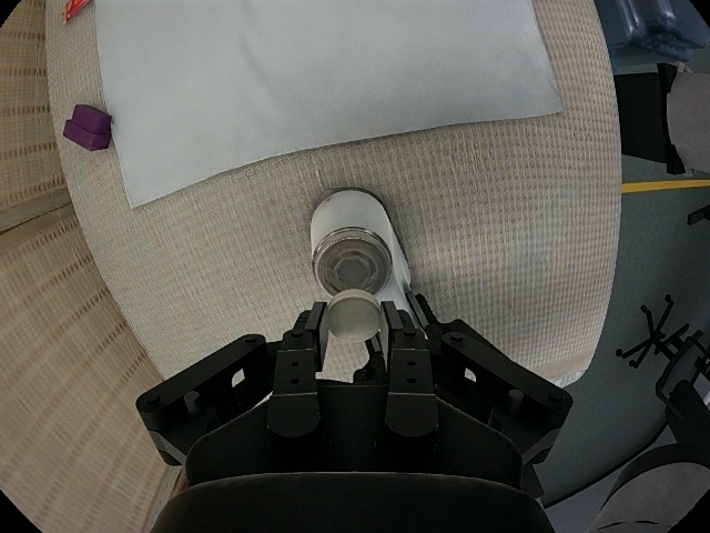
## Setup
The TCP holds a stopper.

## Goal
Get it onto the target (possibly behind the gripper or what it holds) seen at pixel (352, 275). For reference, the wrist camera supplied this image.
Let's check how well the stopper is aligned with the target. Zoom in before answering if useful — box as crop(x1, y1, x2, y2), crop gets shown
crop(290, 230, 420, 360)
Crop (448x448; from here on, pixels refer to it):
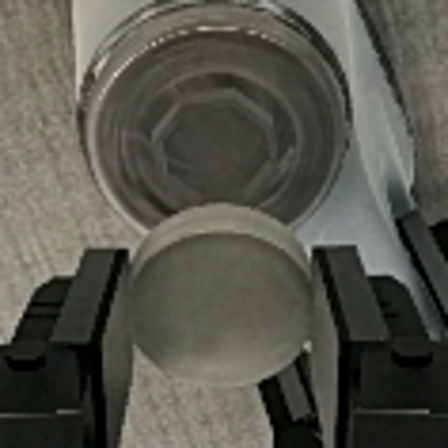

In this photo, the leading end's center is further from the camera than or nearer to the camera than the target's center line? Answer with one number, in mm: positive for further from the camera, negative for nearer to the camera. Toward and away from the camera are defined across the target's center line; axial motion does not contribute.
6.9

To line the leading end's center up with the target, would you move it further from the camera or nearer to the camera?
nearer
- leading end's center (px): [220, 285]
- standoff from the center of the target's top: 33.1 mm
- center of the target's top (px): [216, 158]
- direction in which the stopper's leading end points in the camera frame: [-0.01, -0.40, 0.92]
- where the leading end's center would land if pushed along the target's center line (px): [217, 190]
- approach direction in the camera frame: [-0.02, -0.41, 0.91]
